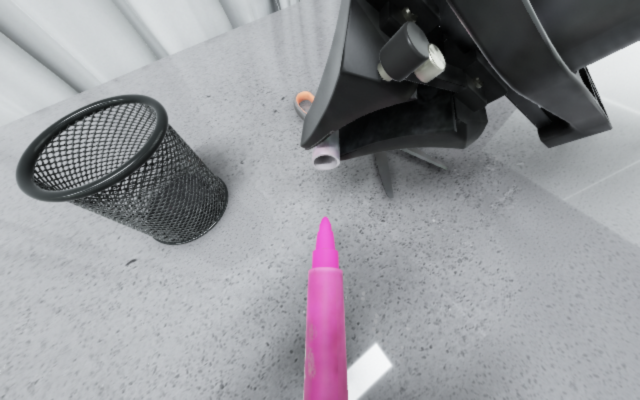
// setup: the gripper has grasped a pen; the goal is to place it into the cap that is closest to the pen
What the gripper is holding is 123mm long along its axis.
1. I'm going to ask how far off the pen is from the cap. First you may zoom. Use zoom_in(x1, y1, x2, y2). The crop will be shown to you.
zoom_in(240, 130, 420, 310)
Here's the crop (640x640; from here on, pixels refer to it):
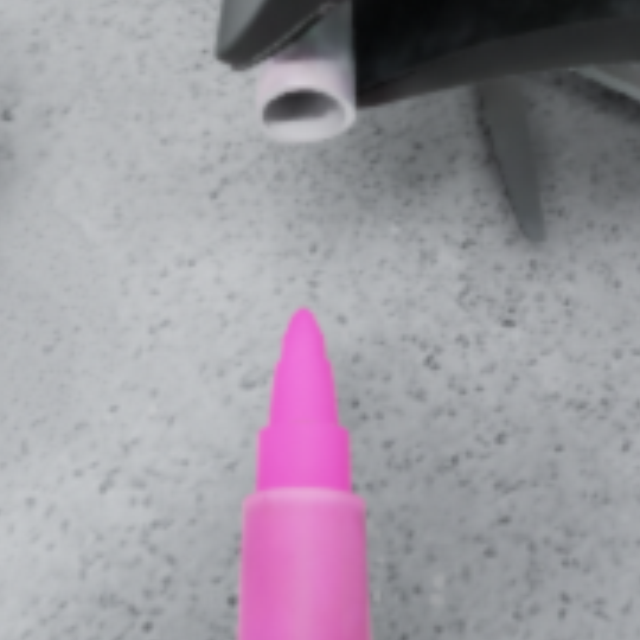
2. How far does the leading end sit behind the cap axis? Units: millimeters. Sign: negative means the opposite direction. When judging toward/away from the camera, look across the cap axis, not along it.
3.2
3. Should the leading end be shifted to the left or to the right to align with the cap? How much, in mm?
Right, 0.3 mm
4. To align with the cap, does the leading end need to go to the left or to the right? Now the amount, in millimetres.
Right, 0.3 mm
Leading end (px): (303, 309)
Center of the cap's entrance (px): (304, 115)
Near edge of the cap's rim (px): (304, 89)
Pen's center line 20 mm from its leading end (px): (303, 456)
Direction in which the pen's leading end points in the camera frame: [0.01, -0.88, 0.47]
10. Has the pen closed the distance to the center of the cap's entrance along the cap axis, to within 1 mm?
No
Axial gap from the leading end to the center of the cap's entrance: 30.0 mm
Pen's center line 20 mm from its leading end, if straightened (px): (304, 458)
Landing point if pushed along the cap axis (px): (302, 128)
